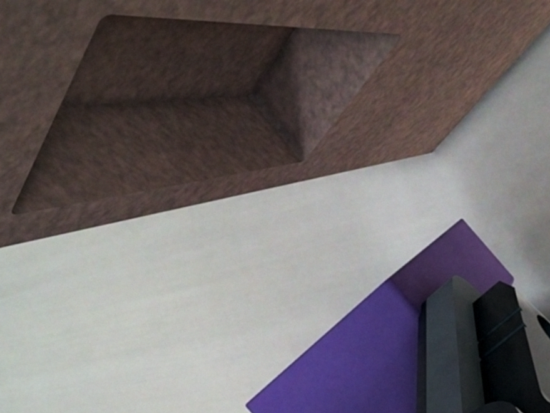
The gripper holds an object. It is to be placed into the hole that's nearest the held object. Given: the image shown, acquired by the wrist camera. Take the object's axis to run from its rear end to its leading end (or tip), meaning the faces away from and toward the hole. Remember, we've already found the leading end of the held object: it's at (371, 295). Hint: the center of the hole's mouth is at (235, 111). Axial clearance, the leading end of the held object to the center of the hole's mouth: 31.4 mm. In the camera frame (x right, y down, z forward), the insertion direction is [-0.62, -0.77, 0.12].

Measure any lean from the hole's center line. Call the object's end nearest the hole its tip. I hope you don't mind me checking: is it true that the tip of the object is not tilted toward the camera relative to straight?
No
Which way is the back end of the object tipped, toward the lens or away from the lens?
Away from the lens
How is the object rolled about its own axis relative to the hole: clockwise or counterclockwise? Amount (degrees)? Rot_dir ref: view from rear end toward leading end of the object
13.4° clockwise
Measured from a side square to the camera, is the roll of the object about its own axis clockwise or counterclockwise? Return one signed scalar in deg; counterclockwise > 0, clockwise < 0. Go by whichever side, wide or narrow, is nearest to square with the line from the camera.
21.9
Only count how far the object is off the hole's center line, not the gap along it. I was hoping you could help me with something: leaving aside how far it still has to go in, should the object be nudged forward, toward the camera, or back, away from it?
forward
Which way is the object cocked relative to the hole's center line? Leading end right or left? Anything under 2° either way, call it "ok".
left
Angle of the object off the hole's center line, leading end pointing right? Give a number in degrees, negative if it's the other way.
-2.4
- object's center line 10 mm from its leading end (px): (406, 335)
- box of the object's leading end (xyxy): [241, 217, 462, 407]
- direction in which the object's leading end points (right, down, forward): [-0.66, -0.75, -0.02]
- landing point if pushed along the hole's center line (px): (270, 169)
